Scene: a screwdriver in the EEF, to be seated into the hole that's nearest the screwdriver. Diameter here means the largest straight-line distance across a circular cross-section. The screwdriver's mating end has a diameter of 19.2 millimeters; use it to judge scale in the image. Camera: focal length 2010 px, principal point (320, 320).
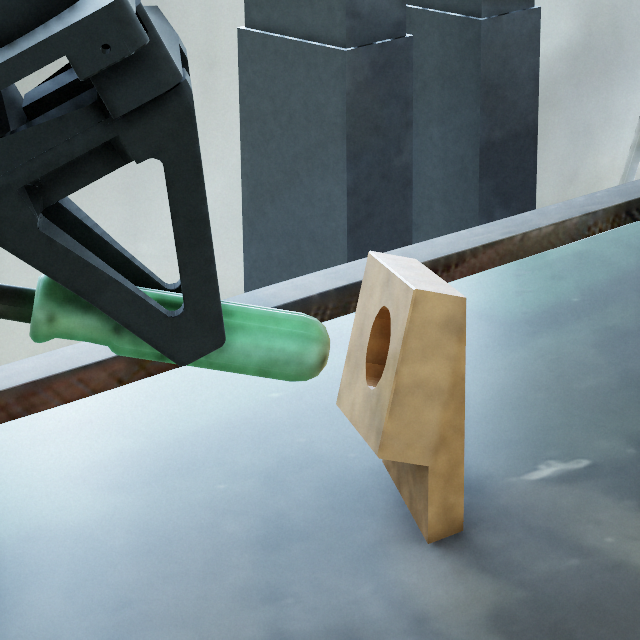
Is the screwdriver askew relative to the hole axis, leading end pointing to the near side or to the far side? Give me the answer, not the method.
near side

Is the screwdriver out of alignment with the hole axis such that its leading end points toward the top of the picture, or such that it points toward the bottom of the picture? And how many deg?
up, 1°

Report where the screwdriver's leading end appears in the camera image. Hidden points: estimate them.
(328, 352)

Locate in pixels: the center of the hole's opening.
(377, 347)

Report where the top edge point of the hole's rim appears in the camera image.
(385, 305)

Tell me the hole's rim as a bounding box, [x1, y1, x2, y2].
[365, 306, 390, 389]

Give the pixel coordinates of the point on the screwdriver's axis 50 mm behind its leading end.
(152, 324)

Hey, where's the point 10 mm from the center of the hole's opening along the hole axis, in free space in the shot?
(344, 341)

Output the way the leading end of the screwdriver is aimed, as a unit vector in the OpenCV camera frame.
[0.98, 0.16, 0.16]

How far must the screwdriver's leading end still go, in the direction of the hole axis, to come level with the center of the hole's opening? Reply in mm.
14 mm

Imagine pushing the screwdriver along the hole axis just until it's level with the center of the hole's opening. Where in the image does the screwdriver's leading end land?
(375, 360)

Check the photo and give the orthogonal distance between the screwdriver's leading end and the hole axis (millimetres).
4 mm
